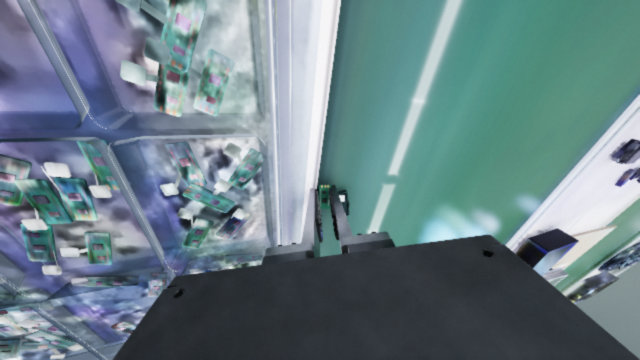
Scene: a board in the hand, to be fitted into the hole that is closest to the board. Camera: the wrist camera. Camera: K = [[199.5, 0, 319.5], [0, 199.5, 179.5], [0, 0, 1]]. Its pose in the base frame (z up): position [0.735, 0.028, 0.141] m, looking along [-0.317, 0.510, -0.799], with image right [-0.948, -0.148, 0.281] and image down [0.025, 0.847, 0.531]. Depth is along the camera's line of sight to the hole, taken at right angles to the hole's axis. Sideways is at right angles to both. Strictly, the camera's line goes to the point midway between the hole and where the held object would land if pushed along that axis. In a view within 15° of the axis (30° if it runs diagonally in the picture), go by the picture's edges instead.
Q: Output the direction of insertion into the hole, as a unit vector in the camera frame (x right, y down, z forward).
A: [-0.28, -0.53, 0.80]
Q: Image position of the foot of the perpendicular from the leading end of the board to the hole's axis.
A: (342, 207)
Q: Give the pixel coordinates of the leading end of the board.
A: (324, 196)
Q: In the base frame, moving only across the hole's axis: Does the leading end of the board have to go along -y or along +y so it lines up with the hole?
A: +y
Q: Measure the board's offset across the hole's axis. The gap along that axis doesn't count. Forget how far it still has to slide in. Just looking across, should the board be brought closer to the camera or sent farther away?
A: farther away
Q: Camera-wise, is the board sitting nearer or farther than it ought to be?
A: nearer
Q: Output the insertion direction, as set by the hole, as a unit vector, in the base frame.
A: [0.00, 0.00, -1.00]
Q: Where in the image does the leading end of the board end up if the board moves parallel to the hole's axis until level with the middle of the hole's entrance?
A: (324, 195)
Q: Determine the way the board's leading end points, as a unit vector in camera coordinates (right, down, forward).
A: [-0.05, -0.58, 0.81]
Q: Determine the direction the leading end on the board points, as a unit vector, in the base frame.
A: [-0.22, -0.07, -0.97]
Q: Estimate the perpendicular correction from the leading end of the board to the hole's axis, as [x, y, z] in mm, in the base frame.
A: [-20.9, 14.4, 0.0]
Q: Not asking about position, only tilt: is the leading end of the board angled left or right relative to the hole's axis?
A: right
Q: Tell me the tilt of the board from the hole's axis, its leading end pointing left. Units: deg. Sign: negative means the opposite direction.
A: -13
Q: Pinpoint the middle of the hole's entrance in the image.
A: (341, 206)
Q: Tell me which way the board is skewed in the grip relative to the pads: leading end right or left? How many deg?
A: Can't tell exactly from this view: probably between 48° left and 22° right. A closer look or another angle would help.
